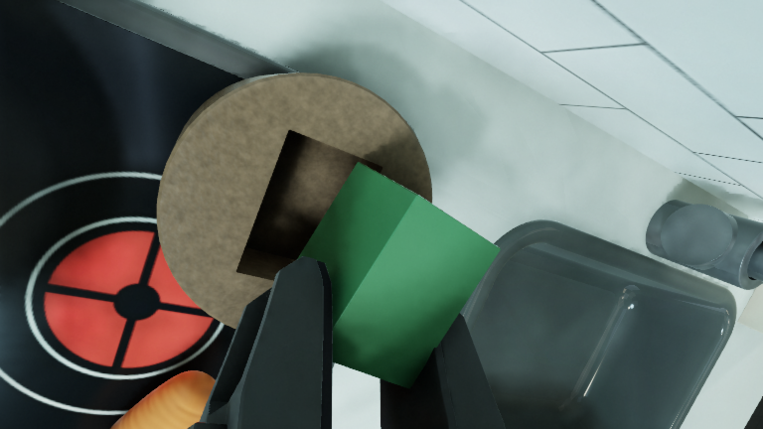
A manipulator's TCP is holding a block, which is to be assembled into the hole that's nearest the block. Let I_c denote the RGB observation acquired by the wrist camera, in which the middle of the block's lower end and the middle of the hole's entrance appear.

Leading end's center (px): (358,240)
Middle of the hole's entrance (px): (311,217)
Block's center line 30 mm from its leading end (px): (400,286)
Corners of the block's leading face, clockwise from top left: (357,160), (425,205), (358,311), (284,278)
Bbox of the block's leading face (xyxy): [284, 160, 425, 311]
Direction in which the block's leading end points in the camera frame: [-0.37, -0.29, 0.88]
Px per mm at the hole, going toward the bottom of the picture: 3.4
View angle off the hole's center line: 22 degrees
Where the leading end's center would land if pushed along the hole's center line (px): (355,238)

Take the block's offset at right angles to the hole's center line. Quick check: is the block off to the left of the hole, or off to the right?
It's off to the right.

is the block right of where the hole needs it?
yes

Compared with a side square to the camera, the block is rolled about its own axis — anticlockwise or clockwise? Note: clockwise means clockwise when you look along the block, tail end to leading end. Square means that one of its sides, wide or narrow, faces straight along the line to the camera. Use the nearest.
Anticlockwise

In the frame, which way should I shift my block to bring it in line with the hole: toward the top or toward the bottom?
top

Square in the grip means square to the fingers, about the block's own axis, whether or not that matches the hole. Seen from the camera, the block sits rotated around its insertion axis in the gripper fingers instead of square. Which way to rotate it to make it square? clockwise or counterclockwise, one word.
counterclockwise

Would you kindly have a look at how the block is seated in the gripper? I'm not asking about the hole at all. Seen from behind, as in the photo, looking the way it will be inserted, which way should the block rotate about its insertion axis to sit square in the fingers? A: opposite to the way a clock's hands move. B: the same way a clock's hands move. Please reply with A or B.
A

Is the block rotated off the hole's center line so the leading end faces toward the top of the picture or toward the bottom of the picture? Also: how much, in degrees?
0 degrees

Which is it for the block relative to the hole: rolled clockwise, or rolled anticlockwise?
Clockwise

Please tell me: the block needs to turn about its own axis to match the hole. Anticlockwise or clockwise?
Anticlockwise
